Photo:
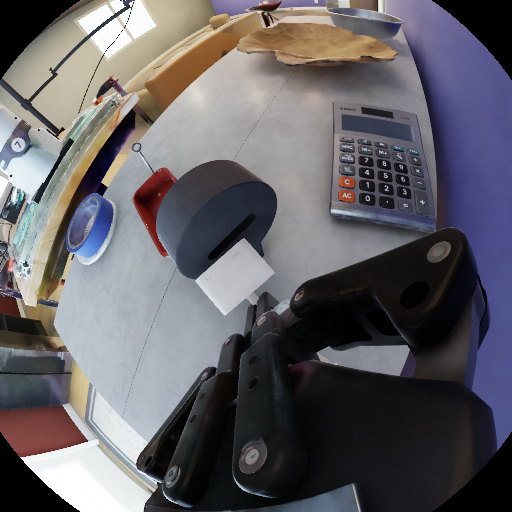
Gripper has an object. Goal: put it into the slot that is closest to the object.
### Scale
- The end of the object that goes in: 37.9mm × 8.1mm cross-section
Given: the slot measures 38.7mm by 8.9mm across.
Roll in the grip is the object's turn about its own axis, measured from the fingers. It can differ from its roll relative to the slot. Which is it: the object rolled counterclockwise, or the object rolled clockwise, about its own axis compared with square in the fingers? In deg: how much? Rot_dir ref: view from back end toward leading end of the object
10° clockwise
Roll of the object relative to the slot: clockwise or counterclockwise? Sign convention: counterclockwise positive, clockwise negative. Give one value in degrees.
-2
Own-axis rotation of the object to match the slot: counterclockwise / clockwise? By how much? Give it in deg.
2° counterclockwise
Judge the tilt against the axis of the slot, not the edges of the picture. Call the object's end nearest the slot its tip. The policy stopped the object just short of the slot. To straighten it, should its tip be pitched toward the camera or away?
Its tip should be pitched away from the camera.
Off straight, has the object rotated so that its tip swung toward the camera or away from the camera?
Toward the camera
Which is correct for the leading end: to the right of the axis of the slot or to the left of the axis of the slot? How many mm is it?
14 mm left
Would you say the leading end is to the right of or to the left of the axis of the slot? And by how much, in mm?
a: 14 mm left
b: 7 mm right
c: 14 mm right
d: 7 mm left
a
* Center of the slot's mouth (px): [232, 236]
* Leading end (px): [219, 259]
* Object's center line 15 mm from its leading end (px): [236, 279]
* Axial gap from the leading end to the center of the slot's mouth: 6 mm
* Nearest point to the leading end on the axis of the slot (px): [238, 243]
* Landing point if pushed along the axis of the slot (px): [213, 252]
